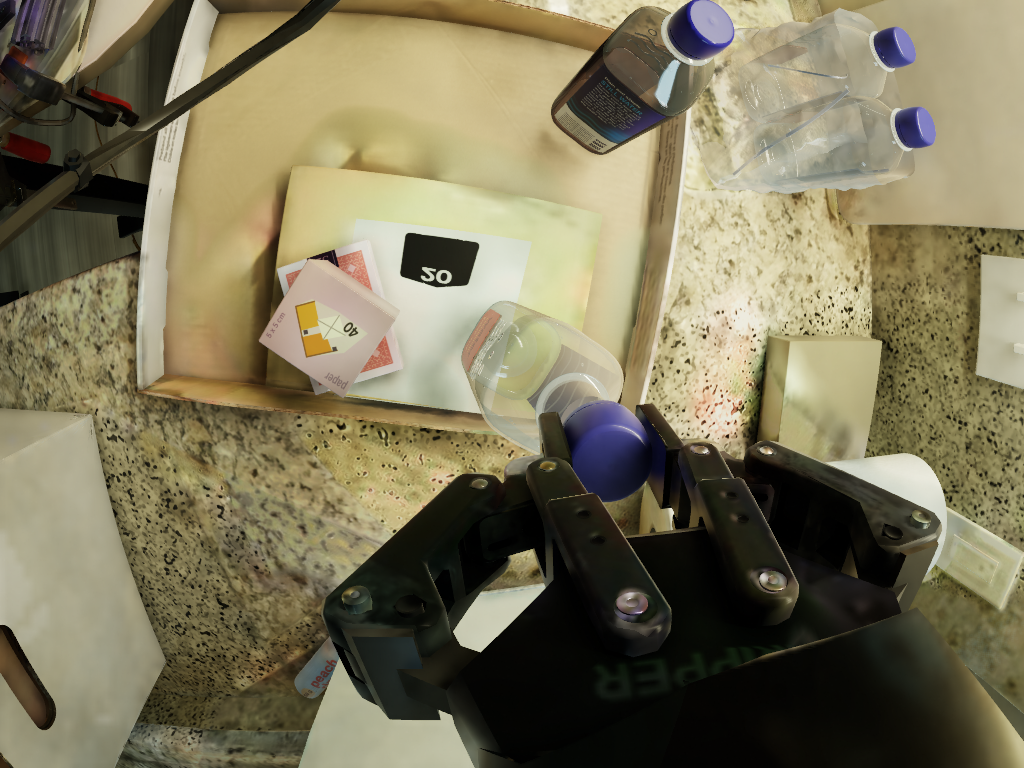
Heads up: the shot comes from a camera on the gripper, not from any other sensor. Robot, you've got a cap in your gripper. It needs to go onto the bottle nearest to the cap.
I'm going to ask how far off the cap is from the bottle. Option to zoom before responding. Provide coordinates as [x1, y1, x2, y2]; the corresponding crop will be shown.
[520, 380, 680, 540]
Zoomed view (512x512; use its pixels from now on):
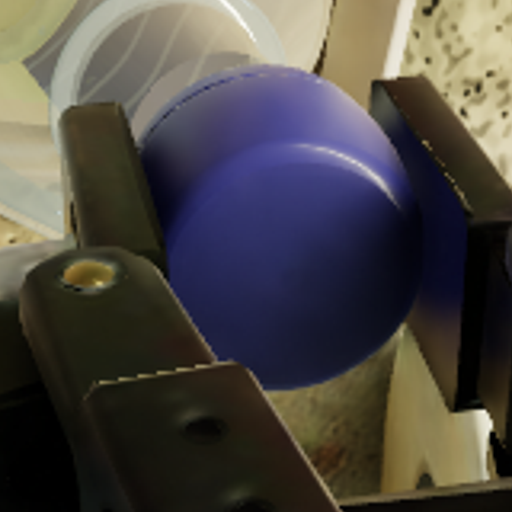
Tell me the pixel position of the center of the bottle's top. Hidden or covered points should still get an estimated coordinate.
(217, 144)
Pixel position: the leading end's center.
(252, 183)
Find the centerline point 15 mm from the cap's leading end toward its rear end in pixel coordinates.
(278, 246)
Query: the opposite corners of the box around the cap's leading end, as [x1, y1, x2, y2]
[121, 59, 378, 298]
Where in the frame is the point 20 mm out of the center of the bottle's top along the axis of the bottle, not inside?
(277, 202)
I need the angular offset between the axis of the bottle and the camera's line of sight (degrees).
27
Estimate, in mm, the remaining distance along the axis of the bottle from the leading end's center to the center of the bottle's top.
16 mm
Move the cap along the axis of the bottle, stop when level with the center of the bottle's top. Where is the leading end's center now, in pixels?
(205, 137)
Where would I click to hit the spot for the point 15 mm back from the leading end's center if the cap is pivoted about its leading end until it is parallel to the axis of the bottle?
(303, 233)
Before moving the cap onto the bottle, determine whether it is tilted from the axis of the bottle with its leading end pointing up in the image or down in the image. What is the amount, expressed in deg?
5° up
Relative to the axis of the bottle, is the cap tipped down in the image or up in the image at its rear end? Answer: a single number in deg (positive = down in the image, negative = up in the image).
5
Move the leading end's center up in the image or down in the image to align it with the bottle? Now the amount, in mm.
1 mm down
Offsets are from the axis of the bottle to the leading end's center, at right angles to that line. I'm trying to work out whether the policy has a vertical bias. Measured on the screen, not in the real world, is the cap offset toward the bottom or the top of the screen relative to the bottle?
Top
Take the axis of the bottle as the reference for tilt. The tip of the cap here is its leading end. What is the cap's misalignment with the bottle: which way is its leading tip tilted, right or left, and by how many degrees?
Right, 10 degrees
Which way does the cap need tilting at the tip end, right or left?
Left
